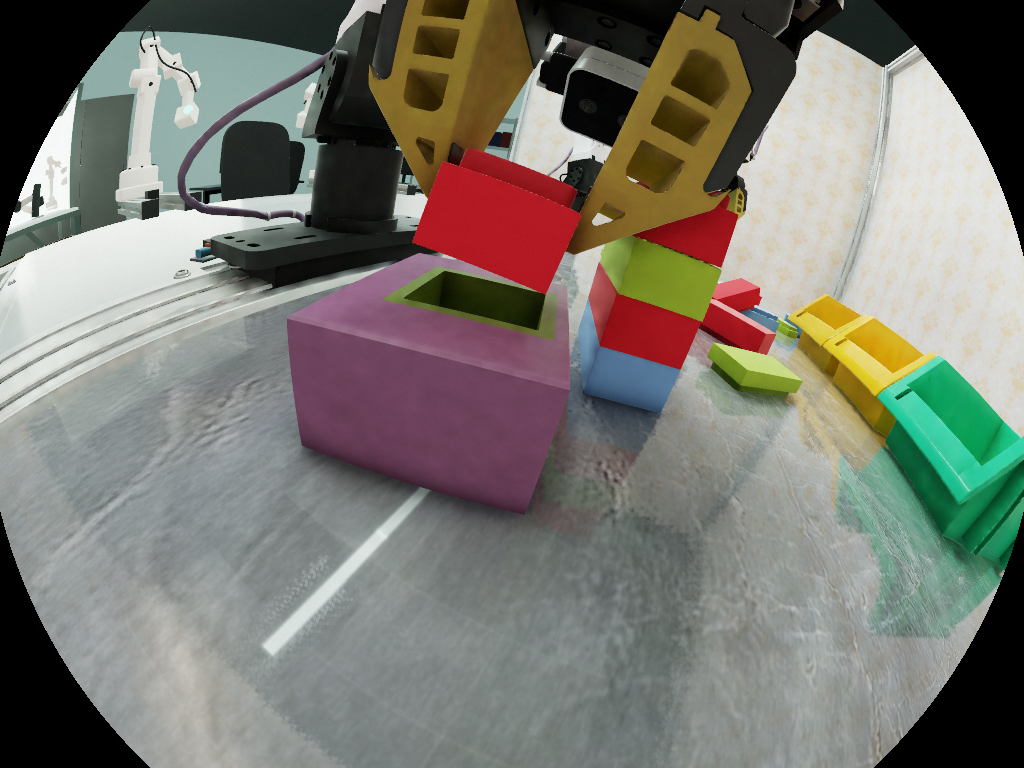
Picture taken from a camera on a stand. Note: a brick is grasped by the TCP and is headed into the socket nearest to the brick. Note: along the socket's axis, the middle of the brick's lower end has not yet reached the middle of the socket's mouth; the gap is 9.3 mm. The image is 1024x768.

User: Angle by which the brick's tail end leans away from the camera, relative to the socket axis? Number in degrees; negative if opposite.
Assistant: 4

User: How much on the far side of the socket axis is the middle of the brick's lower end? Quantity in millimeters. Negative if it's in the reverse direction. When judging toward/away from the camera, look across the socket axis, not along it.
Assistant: -0.1

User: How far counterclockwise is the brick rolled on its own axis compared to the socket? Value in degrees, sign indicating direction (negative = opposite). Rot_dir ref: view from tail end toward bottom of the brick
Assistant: 3

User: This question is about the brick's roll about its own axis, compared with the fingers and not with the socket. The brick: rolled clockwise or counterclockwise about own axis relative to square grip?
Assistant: Counterclockwise

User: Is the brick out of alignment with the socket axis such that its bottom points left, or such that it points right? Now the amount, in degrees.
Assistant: Left, 10 deg

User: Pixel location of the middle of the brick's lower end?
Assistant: (487, 260)

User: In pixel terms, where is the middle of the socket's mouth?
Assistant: (483, 294)

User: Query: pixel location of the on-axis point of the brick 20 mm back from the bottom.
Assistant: (517, 188)

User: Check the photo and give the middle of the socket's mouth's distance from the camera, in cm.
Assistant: 9.7 cm

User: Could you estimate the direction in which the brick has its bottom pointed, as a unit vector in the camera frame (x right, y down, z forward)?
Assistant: [-0.38, 0.83, 0.40]

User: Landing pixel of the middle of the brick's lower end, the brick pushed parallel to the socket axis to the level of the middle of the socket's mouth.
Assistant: (480, 294)
